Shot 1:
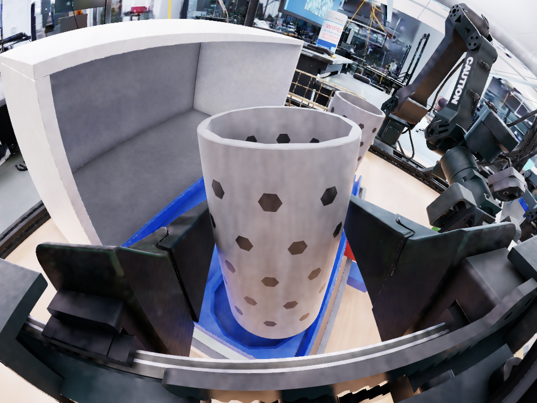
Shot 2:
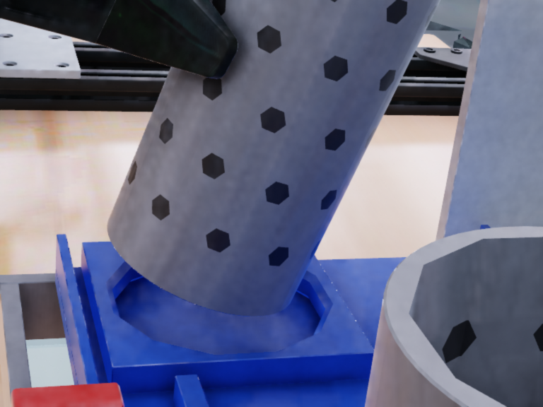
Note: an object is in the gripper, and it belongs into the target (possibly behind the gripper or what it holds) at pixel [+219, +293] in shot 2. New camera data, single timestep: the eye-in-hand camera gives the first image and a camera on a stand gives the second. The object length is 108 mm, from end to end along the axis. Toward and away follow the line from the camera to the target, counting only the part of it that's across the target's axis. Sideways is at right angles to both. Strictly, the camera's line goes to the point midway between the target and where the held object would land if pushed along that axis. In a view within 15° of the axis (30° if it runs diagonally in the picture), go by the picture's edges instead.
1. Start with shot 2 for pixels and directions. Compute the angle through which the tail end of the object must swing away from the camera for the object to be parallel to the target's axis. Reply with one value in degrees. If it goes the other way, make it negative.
-1

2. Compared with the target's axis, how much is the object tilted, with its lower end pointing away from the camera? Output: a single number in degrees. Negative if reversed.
-1
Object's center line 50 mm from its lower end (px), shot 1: (277, 241)

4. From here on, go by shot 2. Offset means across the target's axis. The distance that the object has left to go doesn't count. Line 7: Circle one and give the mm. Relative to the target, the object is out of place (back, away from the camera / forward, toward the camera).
Forward, toward the camera, 3.8 mm

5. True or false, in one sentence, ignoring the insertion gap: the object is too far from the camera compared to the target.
False, it is not too far from the camera.
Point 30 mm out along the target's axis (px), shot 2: (228, 202)
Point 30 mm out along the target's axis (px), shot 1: (270, 284)
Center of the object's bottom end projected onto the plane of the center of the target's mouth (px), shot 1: (270, 304)
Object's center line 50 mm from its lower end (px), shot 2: (269, 107)
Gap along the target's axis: 13.5 mm

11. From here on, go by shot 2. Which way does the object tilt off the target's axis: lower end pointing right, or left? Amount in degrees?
Left, 17°

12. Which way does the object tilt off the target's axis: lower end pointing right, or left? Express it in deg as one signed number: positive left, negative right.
17
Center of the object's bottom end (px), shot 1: (275, 297)
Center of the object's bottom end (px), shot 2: (201, 257)
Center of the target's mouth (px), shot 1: (259, 302)
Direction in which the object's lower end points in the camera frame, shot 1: [0.00, 0.83, 0.55]
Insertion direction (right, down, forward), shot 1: [-0.24, 0.70, 0.67]
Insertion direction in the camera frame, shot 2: [-0.11, 0.90, 0.41]
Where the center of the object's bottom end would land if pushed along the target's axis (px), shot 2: (197, 297)
